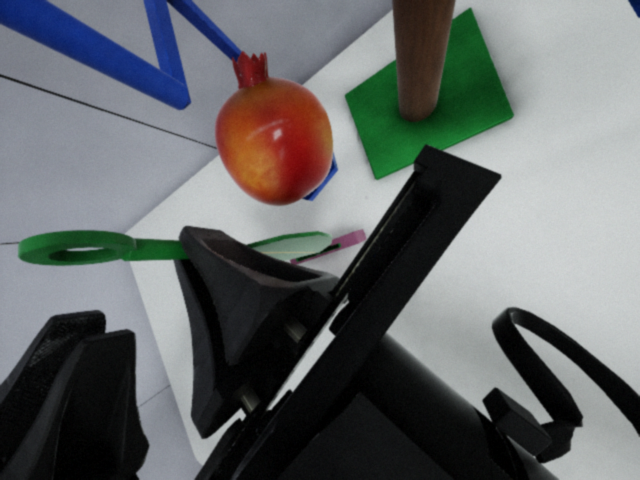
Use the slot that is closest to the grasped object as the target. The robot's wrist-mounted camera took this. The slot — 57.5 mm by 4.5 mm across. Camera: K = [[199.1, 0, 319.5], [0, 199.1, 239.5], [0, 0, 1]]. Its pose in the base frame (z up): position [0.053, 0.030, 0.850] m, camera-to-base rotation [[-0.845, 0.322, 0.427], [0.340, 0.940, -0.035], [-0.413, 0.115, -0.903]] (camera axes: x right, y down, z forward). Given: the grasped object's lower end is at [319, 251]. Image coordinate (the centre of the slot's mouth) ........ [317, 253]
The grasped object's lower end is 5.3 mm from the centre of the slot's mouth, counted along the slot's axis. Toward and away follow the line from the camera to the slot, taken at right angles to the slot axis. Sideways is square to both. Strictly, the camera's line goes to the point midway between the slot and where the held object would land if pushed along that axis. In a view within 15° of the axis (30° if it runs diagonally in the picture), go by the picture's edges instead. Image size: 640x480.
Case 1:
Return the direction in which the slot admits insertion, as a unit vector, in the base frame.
[0.00, 0.00, -1.00]
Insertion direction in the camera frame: [0.41, -0.12, 0.90]
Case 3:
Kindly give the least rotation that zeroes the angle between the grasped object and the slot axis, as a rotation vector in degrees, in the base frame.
[-10, 2, 0]
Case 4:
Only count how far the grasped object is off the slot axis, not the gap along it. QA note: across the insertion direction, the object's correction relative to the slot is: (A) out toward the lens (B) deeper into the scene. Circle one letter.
B
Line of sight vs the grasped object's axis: 25.8°
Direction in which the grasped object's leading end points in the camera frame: [0.43, 0.05, 0.90]
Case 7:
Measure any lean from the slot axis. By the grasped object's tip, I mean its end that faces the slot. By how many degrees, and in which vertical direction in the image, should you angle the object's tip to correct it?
9.4° up
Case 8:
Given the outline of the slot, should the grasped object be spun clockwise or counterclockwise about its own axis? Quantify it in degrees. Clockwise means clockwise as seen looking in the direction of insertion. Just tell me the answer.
Clockwise, 0.9°
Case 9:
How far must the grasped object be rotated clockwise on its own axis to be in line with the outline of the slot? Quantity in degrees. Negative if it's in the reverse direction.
0.9
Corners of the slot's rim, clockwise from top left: [297, 258], [338, 243], [339, 247], [298, 261]
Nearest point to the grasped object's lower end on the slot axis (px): [315, 253]
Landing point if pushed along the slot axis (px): [321, 250]
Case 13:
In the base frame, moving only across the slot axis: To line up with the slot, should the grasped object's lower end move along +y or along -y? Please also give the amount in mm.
+y, 1 mm
